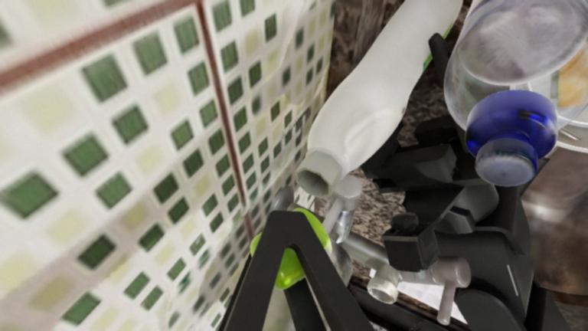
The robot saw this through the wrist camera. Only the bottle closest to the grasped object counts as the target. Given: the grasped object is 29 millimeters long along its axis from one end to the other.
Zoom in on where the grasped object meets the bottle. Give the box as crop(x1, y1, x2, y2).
crop(270, 140, 410, 280)
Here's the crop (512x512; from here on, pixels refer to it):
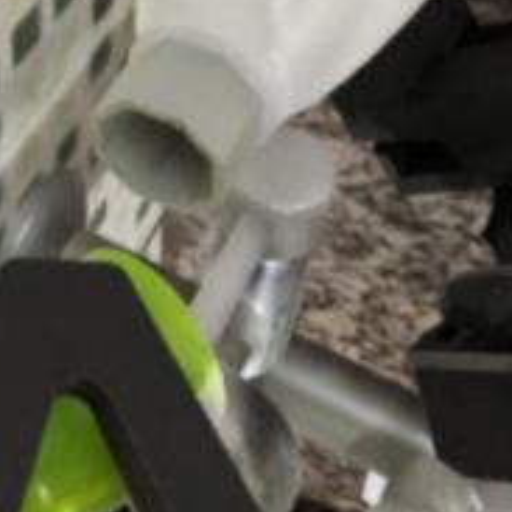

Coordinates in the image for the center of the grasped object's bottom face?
(151, 339)

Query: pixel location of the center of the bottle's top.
(155, 159)

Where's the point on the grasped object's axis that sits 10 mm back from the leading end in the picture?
(91, 381)

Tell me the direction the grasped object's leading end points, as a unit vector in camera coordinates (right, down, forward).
[0.76, -0.40, 0.51]

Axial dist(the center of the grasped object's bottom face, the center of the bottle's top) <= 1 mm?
no

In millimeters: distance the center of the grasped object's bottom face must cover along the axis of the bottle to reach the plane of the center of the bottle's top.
19.8 mm

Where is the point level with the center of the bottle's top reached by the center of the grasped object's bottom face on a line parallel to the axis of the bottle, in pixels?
(218, 224)

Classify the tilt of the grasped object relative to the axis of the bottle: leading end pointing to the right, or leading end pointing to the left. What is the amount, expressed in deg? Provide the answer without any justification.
right, 22°

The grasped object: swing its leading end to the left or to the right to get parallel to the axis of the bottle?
left

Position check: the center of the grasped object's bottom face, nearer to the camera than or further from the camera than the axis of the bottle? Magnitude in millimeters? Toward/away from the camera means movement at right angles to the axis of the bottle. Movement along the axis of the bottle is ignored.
further, 5.3 mm

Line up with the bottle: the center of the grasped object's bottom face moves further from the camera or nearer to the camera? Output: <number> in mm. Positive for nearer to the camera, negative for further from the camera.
+5.3

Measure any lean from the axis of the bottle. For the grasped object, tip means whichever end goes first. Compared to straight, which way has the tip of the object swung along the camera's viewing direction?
Away from the camera

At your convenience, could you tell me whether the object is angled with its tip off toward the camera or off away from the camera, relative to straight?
Away

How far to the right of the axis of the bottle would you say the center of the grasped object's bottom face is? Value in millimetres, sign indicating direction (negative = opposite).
+11.8

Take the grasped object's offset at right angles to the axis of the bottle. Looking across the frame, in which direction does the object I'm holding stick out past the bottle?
To the right.
